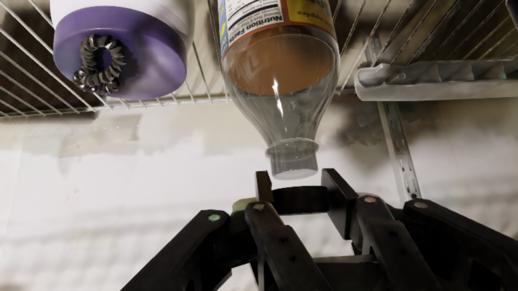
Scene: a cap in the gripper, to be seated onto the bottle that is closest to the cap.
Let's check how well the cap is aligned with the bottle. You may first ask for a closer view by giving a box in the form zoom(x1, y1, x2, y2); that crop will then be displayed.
zoom(250, 150, 350, 250)
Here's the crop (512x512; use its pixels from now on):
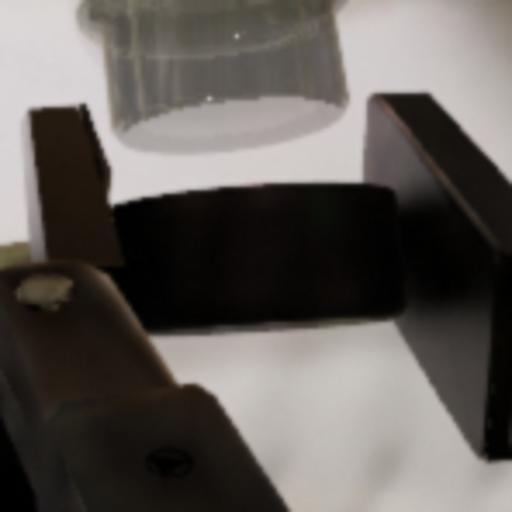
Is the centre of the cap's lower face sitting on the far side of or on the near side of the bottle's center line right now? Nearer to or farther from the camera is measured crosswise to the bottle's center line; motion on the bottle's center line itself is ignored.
far side
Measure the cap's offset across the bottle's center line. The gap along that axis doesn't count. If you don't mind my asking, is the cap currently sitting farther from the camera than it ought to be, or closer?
farther
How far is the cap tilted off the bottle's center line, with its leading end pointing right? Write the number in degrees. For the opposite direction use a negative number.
2
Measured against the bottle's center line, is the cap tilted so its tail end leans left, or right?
left
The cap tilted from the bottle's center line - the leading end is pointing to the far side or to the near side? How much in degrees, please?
4 deg to the near side
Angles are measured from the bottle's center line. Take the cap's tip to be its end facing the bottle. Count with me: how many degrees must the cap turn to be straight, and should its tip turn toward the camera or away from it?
4 degrees, away from the camera.
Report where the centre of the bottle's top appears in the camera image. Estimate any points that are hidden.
(229, 129)
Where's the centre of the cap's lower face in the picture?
(247, 202)
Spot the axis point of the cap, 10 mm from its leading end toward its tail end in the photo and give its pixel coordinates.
(256, 300)
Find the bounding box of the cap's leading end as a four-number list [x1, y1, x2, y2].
[101, 181, 394, 219]
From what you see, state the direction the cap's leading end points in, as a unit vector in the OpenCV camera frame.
[-0.06, -0.96, 0.26]
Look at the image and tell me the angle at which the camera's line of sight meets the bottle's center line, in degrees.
77
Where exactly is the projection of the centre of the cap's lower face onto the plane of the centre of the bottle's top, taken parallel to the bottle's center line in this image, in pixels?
(239, 136)
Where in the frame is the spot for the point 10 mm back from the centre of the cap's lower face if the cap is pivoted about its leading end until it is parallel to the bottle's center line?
(259, 299)
